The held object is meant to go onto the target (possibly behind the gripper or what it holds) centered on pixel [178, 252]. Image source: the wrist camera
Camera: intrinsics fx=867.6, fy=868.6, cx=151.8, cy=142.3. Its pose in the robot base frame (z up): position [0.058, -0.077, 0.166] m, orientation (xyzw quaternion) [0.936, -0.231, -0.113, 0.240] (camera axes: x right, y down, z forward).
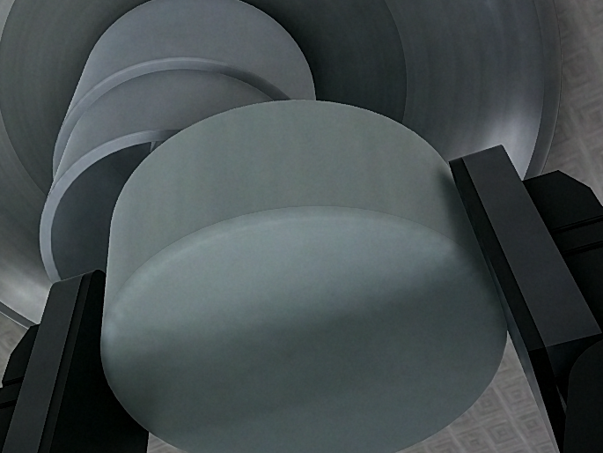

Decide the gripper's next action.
Tilt the held object's tail end 4° left and 8° toward the camera, pivoting on its leading end. Shift the held object 0.0161 m left and 0.0072 m away from the camera. Then push it straight on.
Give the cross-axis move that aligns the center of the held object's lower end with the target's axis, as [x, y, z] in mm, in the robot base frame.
[-17.5, 1.4, 0.0]
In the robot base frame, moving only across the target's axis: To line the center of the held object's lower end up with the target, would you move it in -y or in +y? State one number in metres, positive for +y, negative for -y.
0.0014
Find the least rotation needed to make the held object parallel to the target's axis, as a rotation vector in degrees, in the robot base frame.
[-9, 0, 0]
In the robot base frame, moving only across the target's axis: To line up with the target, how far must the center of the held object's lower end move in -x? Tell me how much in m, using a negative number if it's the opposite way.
0.0175
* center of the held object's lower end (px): [284, 241]
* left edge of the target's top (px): [38, 245]
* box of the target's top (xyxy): [38, 129, 321, 357]
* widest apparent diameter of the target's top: 284 px
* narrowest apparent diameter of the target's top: 224 px
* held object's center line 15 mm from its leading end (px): [294, 320]
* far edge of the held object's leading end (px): [272, 352]
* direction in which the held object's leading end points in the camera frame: [0.02, -0.62, 0.79]
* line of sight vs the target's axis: 38°
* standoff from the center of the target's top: 0.0052 m
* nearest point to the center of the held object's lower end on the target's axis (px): [175, 273]
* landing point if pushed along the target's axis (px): [283, 220]
